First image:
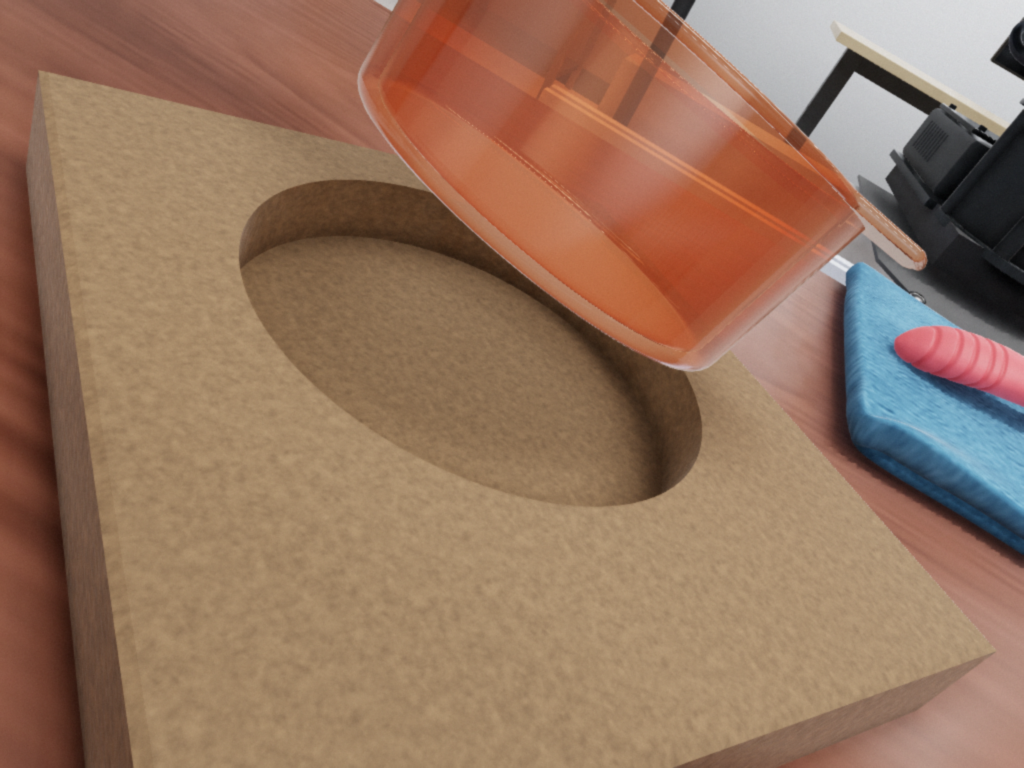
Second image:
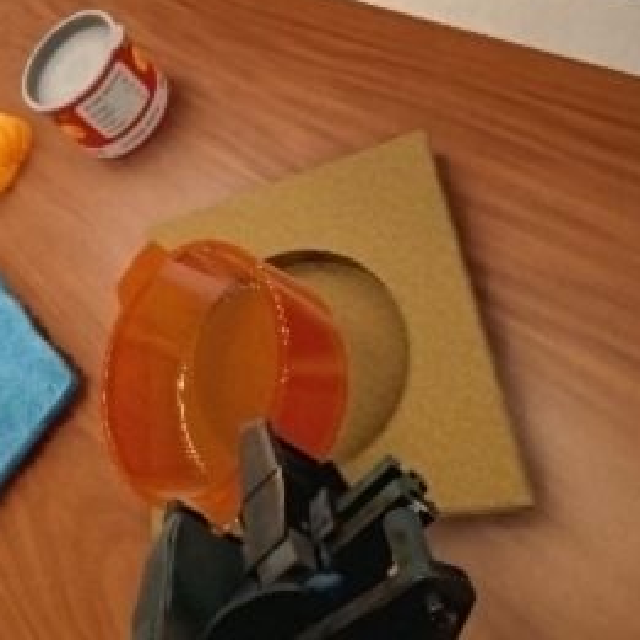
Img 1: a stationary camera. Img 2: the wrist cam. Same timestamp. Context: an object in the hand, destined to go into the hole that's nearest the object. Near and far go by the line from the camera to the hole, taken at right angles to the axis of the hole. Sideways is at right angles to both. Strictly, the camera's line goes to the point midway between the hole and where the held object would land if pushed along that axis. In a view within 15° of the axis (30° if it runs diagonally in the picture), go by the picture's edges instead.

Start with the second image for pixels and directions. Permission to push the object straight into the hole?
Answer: No. Tilt the object's rear end 10.5° up in the image and 11.4° toward the camera, pivoting on its leading end. Move the object 16 mm up in the image. Then push it straight in.

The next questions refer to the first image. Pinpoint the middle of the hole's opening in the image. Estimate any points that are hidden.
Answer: (490, 317)

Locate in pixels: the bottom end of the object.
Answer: (537, 224)

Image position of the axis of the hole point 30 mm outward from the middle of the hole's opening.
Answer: (569, 170)

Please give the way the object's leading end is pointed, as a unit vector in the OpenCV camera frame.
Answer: [-0.62, 0.71, 0.34]

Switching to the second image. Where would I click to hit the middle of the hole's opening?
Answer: (291, 355)

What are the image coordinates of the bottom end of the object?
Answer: (255, 384)

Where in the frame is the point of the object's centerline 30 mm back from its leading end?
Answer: (196, 370)

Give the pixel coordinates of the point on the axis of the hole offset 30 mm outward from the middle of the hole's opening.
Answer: (257, 332)

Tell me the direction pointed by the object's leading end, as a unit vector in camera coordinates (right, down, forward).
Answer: [0.73, 0.29, 0.62]

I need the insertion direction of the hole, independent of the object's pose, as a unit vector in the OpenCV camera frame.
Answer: [0.53, 0.39, 0.75]

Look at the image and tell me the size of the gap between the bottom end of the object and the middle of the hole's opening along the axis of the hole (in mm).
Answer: 13 mm

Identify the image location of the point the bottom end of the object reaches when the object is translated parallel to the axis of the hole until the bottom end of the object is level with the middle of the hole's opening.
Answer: (270, 392)

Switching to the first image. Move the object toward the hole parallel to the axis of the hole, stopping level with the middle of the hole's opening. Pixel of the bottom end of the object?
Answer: (507, 281)
